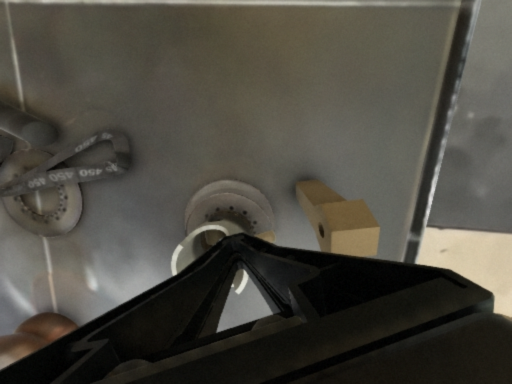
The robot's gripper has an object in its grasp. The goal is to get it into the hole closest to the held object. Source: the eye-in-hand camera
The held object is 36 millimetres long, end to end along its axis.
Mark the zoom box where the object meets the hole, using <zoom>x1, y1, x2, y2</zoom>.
<zoom>230, 190, 330, 290</zoom>
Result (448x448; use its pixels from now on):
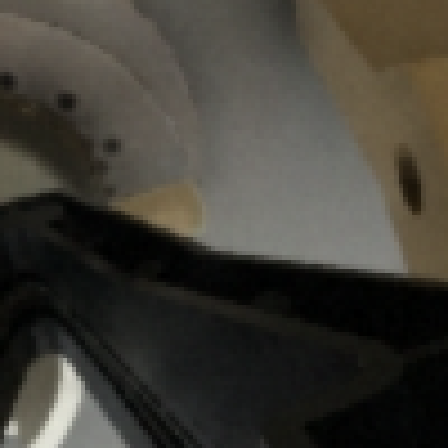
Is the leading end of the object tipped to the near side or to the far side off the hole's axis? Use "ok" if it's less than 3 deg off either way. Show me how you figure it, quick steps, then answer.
If it were straight, the object would be seen about 90° from end-on
It's seen about 76° from end-on
Its rear end leans 90 - 76 = 14° to the near side, so its leading end points to the far side
Answer: far side
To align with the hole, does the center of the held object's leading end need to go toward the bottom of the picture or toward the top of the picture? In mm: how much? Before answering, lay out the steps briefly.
Leading end at (197, 205), hole at (408, 178)
Gap along the axis ≈ 27.6 mm
Pushed straight in, it lands at (410, 183)
Its miss has a component of 5.4 px toward the bottom of the picture
Scale that way ≈ 8.07 px/mm
Offset = 5.4 / 8.07 = 0.7 mm
Answer: up, 0.7 mm
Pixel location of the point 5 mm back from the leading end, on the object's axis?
(162, 217)
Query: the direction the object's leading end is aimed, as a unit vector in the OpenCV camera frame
[0.95, -0.24, 0.21]
